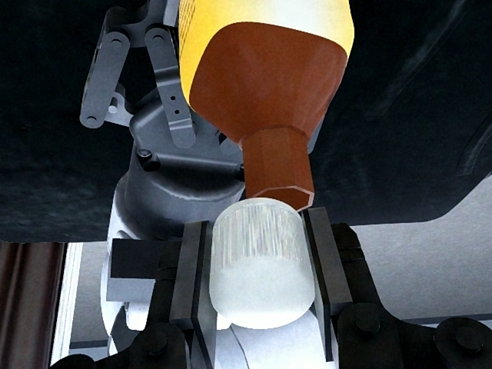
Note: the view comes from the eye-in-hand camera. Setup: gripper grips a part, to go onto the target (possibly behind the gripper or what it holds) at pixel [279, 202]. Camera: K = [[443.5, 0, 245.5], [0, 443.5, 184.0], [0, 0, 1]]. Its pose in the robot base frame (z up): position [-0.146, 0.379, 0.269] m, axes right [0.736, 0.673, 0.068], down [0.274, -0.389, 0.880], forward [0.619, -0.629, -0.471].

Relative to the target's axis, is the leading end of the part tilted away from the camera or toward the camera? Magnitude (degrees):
away, 27°

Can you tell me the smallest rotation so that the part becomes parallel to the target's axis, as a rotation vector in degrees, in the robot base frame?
[19, 20, 0]

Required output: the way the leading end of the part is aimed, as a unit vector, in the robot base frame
[0.34, -0.31, -0.89]
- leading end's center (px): (258, 234)
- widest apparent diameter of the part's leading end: 92 px
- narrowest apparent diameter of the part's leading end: 70 px
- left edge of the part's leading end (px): (213, 238)
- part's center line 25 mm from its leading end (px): (262, 295)
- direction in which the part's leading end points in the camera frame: [-0.02, -0.57, 0.82]
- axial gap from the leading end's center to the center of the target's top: 10.7 mm
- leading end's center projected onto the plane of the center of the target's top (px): (256, 203)
